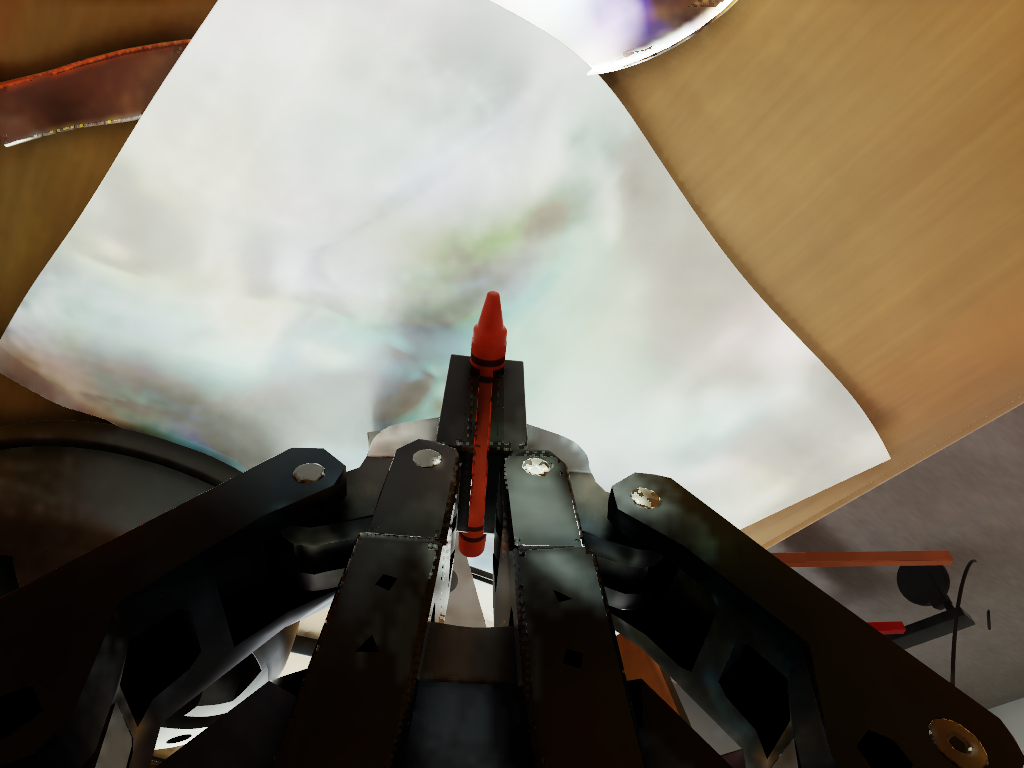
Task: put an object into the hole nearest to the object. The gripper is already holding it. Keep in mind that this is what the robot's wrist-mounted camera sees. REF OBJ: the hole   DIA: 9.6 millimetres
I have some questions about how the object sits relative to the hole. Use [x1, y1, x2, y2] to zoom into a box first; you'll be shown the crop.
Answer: [420, 460, 580, 620]
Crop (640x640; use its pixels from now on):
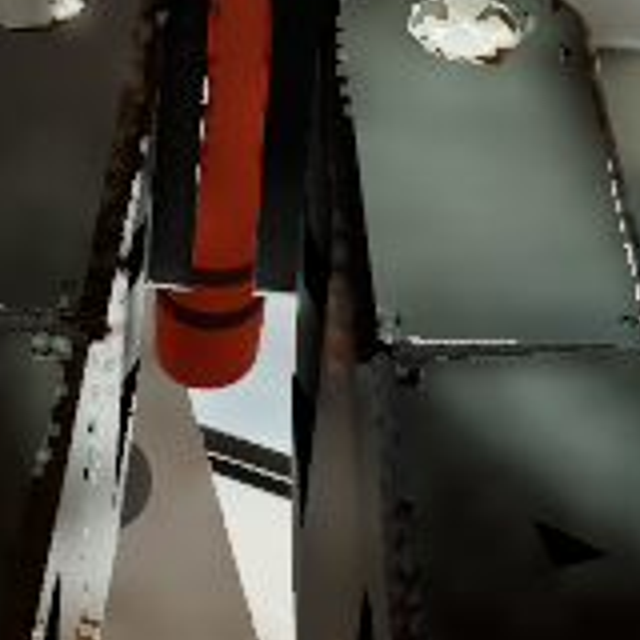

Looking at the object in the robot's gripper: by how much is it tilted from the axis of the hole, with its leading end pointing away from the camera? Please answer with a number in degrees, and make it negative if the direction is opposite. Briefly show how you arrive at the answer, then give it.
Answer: If it were straight, the object would be seen about 35° from end-on
It's seen about 41° from end-on
Its rear end leans 41 - 35 = 6° farther from the camera, so its leading end points closer to the camera
Final answer: -6

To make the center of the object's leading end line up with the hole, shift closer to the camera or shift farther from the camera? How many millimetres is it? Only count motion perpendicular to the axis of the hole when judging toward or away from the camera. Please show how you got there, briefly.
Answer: Leading end at [205, 351], hole at [90, 481]
Gap along the axis ≈ 18.0 mm
Pushed straight in, it lands at [194, 487]
Its miss has a component of 2.4 px closer to the camera
Scale that way ≈ 11.43 px/mm
Offset = 2.4 / 11.43 = 0.2 mm
Final answer: Farther, 0.2 mm

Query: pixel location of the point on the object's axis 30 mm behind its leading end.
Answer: [232, 47]

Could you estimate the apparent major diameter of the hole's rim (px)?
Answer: 124 px

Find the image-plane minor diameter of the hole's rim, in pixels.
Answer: 109 px

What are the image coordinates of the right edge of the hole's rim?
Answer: [152, 483]

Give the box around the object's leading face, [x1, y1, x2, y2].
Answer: [153, 310, 258, 393]

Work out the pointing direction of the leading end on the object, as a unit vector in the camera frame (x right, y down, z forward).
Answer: [-0.10, 0.83, 0.55]

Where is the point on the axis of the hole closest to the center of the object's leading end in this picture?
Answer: [95, 344]

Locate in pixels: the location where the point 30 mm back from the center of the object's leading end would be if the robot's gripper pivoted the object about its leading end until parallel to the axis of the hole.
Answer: [229, 80]
